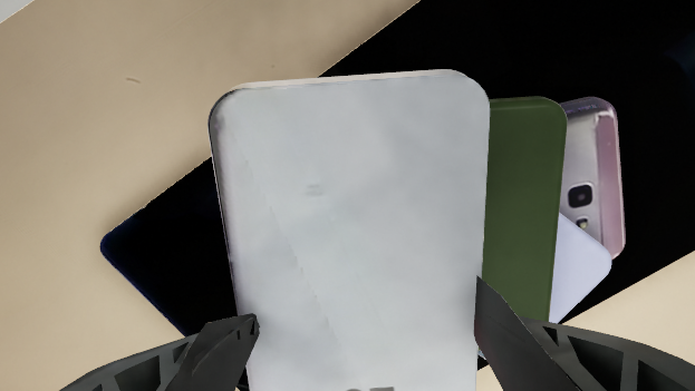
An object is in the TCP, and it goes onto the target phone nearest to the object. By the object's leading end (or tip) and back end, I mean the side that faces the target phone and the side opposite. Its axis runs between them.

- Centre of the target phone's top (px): x=466, y=242
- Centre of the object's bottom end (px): x=357, y=296
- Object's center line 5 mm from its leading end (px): x=358, y=307
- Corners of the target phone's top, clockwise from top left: x=367, y=113, x=571, y=100, x=548, y=348, x=379, y=358
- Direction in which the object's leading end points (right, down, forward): [-0.02, -0.37, 0.93]
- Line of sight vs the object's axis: 34°
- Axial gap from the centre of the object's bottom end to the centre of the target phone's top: 47.7 mm
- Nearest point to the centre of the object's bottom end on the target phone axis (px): x=509, y=322
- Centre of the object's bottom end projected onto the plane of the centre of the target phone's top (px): x=352, y=221
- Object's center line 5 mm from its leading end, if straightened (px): x=358, y=307

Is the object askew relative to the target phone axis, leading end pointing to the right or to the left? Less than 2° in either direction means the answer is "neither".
neither

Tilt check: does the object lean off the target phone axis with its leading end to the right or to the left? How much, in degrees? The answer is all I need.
0°

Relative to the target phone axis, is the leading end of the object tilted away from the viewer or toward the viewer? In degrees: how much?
1° toward

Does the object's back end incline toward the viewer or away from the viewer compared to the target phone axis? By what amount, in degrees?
1° away

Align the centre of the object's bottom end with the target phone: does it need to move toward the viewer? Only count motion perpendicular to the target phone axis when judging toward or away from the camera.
No

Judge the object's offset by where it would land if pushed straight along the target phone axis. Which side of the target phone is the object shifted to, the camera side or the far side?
The camera side, 20.5 mm.
